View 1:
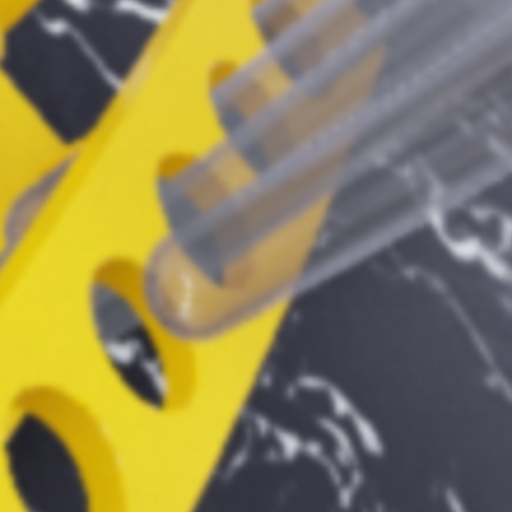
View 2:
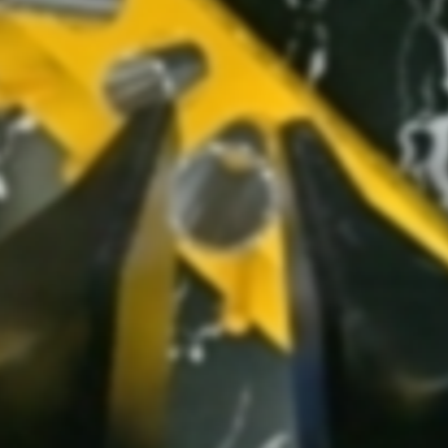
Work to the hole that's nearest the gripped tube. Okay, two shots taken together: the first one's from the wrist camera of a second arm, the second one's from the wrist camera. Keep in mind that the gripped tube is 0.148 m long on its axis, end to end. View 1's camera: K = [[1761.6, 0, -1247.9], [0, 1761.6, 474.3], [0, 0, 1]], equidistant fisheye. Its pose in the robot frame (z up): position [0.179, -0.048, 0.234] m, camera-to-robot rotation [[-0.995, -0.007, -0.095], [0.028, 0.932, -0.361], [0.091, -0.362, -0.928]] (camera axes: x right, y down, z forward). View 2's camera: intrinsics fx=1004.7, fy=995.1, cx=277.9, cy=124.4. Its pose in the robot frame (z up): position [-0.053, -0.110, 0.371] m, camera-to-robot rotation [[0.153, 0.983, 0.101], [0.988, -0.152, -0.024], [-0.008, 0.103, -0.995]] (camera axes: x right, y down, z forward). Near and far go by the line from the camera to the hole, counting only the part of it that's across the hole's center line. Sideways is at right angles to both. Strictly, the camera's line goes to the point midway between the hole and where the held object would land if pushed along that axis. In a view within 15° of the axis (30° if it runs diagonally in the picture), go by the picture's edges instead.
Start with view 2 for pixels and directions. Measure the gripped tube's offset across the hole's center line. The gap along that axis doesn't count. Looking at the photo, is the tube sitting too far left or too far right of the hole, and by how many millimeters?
Too far left, 3.4 mm

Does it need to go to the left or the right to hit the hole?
right

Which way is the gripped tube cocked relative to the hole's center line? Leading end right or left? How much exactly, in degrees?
1.6° left

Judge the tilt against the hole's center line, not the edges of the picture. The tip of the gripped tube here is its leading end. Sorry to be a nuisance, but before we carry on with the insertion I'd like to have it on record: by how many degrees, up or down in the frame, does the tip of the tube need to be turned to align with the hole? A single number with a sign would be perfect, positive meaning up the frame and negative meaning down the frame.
+4.3°

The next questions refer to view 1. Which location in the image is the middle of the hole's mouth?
(146, 332)

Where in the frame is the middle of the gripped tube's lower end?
(156, 306)

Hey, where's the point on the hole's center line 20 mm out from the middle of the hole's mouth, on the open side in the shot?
(247, 265)

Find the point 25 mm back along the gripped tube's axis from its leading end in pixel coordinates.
(292, 227)

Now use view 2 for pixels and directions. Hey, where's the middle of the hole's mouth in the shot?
(253, 149)

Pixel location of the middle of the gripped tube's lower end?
(240, 145)

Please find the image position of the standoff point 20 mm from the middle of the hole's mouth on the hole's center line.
(250, 158)

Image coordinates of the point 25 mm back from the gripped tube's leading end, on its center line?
(239, 149)

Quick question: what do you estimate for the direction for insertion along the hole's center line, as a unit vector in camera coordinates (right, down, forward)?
[0.01, -0.10, 0.99]

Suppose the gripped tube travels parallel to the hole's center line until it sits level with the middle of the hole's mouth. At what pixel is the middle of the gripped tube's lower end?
(241, 144)

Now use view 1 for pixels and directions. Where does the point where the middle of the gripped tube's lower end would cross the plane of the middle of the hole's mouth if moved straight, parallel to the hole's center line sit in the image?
(147, 311)

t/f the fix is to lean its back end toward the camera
true
